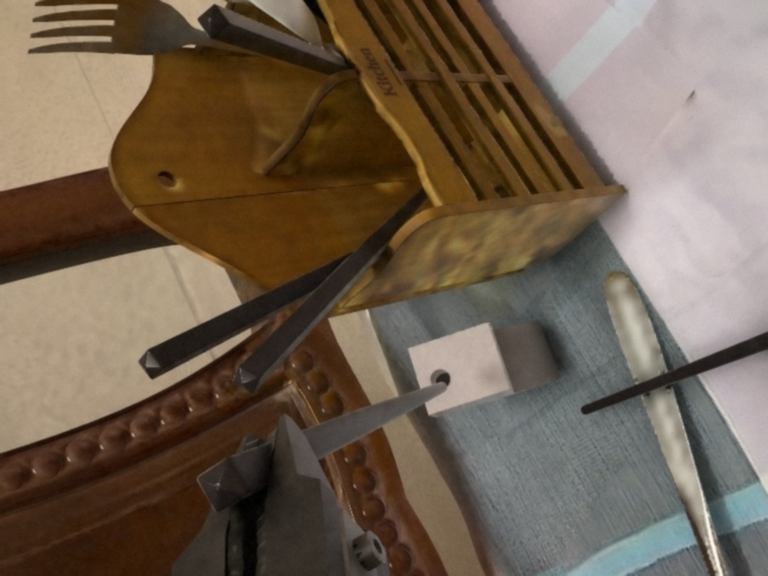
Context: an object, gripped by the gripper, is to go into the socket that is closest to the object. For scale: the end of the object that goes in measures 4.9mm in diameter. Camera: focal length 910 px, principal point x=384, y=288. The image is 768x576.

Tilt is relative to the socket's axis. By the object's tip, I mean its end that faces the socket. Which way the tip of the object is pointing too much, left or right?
It points too much to the right.
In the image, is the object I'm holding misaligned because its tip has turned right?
Yes
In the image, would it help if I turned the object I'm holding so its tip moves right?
No
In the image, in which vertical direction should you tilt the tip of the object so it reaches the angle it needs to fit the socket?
Down
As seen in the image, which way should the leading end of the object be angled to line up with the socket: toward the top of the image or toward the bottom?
bottom
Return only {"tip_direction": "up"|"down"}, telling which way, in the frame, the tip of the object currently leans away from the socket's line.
{"tip_direction": "up"}
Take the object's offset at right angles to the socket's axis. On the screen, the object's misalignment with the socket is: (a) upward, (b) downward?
(b) downward
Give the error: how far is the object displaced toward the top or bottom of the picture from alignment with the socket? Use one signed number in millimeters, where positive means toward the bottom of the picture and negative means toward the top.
+5 mm
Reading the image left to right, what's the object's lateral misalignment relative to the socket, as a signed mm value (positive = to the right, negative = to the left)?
+4 mm
